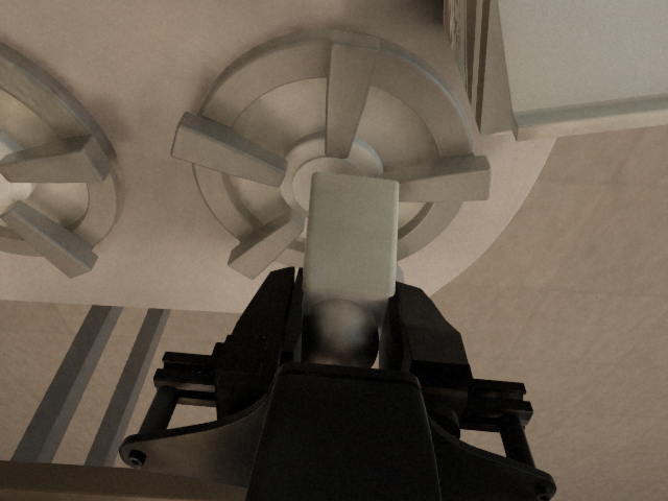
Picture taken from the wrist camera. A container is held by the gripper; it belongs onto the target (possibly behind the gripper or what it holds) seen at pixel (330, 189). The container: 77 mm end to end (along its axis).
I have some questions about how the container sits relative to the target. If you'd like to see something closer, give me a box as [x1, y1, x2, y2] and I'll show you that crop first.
[170, 60, 510, 400]
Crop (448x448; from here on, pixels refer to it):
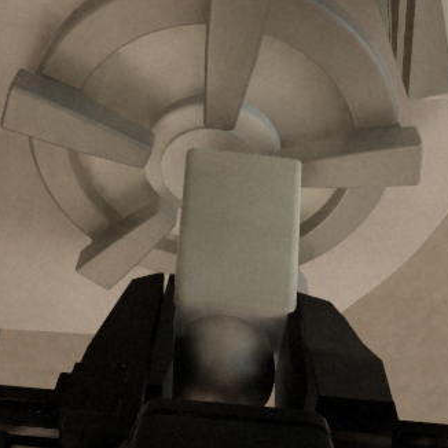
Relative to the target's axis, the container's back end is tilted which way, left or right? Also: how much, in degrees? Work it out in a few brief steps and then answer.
Leading end at (238, 196)
50 mm back along its center line: (230, 322)
If it were straight, that would be at (234, 322)
The difference has a component of 4.1 px left
At about 3.85 px/mm, that's 4.1 / 3.85 = 1.1 mm
Its back end leans asin(1.1 / 50) = 1° that way, so its leading end points right
So: left, 1°
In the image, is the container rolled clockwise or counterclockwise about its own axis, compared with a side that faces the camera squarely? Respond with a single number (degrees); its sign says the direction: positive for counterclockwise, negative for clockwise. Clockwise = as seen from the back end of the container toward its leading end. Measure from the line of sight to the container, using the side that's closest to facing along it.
-4
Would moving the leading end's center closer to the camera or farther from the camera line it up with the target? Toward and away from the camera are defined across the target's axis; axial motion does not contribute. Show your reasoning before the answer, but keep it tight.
Leading end at (238, 196), target at (210, 171)
Gap along the axis ≈ 21.1 mm
Pushed straight on, it lands at (239, 156)
Its miss has a component of 17.1 px closer to the camera
Scale that way ≈ 2.3 px/mm
Offset = 17.1 / 2.3 = 7.4 mm
So: farther
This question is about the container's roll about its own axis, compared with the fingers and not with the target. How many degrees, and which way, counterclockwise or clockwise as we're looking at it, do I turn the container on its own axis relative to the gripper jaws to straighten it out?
2 degrees counterclockwise
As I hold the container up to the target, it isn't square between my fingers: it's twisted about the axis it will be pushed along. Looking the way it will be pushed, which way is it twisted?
Clockwise
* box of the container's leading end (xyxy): [181, 145, 302, 240]
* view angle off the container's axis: 41°
